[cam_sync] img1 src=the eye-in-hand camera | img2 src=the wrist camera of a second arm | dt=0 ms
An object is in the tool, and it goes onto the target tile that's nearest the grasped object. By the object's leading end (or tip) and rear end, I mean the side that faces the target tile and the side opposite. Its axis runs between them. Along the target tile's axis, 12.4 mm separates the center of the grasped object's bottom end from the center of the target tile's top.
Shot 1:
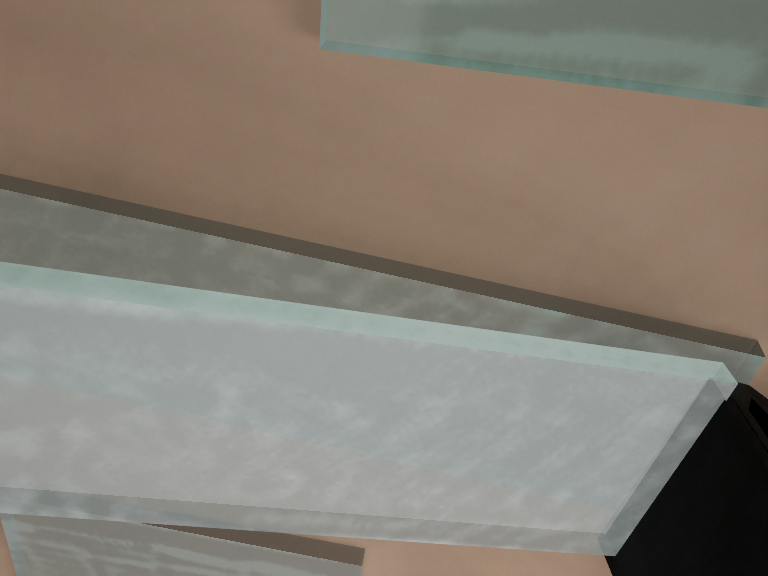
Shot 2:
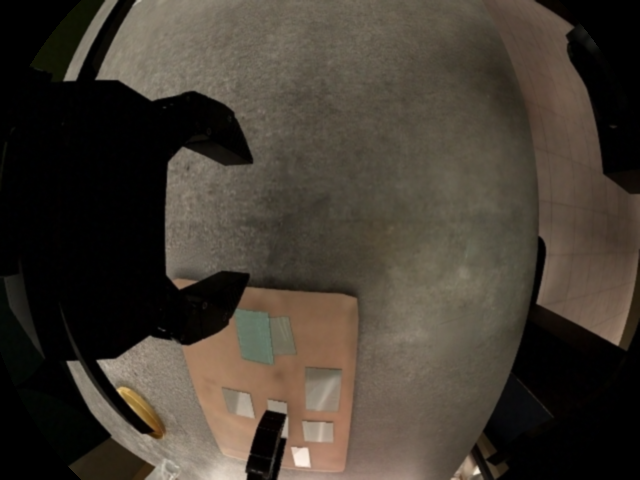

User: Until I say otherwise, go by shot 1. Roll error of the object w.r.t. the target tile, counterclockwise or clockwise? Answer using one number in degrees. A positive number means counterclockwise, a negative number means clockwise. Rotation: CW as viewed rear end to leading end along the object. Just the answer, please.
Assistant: -3.7

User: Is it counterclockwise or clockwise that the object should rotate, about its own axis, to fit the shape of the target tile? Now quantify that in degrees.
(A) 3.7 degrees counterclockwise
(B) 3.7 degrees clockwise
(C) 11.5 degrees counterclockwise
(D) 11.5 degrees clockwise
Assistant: A

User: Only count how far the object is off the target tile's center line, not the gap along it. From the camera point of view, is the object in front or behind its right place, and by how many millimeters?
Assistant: In front, 3.6 mm

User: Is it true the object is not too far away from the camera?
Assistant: Yes

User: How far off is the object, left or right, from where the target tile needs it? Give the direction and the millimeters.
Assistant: 2.5 mm left

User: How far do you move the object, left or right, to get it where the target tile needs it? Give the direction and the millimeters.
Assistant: 2.5 mm right

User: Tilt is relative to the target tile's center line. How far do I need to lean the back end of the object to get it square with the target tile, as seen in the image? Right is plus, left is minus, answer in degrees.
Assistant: -12.9°

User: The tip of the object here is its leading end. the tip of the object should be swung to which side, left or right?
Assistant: right

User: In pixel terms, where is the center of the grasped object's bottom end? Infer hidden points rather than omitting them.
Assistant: (300, 416)

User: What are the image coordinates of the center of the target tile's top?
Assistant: (339, 365)

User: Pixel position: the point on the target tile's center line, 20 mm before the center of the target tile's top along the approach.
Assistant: (299, 510)

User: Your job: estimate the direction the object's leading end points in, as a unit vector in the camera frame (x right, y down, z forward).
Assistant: [-0.10, -0.58, 0.81]

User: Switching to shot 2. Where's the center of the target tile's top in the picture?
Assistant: (278, 420)

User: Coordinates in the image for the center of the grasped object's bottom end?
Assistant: (278, 425)

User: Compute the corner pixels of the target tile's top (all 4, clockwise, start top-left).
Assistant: (267, 399), (287, 402), (288, 437), (270, 434)

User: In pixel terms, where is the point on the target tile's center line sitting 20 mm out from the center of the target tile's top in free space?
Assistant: (274, 429)

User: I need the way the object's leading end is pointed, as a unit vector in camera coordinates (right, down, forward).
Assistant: [0.08, -0.31, 0.95]

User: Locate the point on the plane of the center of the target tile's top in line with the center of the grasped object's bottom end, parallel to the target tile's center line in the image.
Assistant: (280, 419)

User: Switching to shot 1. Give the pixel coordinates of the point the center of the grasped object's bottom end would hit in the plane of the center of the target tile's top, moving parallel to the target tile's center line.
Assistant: (325, 336)

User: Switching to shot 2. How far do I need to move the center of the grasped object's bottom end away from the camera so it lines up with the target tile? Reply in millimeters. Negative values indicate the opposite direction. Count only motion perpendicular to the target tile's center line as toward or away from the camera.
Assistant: 3.0

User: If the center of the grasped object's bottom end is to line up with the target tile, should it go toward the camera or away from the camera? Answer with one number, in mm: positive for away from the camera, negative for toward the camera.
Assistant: 3.0
